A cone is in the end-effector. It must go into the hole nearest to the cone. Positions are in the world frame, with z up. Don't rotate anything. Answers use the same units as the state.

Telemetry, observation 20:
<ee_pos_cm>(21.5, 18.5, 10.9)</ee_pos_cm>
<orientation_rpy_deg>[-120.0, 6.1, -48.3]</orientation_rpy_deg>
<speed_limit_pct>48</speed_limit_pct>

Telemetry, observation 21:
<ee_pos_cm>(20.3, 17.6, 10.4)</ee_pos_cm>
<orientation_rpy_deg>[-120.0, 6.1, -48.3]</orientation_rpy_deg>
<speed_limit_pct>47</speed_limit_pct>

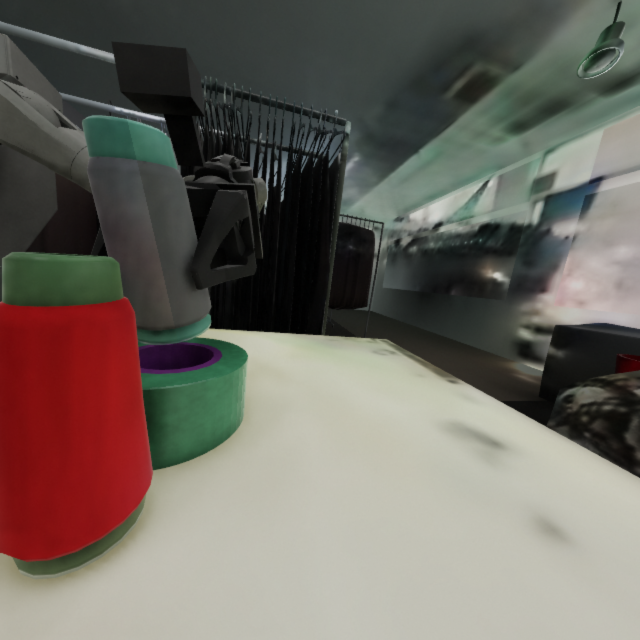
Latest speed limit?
47%
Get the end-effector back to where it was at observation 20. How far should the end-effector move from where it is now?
(1.2, 0.9, 0.5)
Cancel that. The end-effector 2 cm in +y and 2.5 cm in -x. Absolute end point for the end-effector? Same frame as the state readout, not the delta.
(17.8, 19.6, 10.4)
